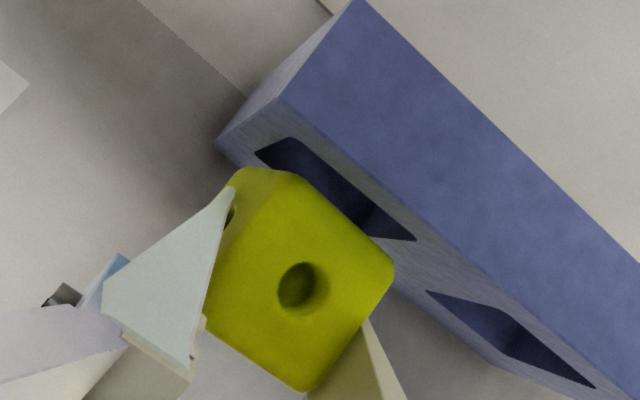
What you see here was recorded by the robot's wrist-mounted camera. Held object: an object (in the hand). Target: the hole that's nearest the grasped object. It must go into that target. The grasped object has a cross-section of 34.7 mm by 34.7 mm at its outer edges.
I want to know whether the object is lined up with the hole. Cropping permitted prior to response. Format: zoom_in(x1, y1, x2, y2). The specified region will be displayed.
zoom_in(140, 60, 480, 400)
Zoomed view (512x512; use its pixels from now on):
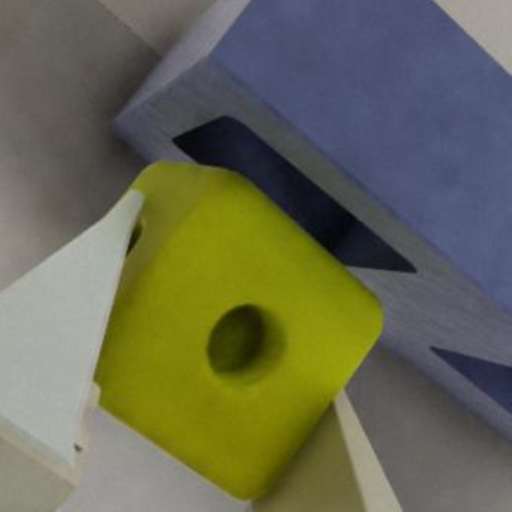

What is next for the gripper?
Twist the object 9° counterclockwise, as seen from its tail end. Move the object 0.0006 m left. Then push it straight in.

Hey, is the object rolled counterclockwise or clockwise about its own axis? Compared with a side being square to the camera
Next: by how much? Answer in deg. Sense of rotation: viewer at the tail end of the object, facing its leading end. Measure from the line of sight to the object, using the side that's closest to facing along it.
24° clockwise

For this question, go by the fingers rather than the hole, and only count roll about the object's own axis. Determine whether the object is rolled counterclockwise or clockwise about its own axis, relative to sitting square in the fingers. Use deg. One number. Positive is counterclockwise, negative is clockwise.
-8
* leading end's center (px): (269, 227)
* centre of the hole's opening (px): (284, 200)
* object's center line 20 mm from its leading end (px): (191, 332)
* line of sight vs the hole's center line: 76°
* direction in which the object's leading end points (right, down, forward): [0.59, -0.78, 0.19]
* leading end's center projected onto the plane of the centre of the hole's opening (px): (287, 203)
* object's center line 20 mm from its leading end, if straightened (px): (194, 334)
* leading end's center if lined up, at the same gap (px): (266, 225)
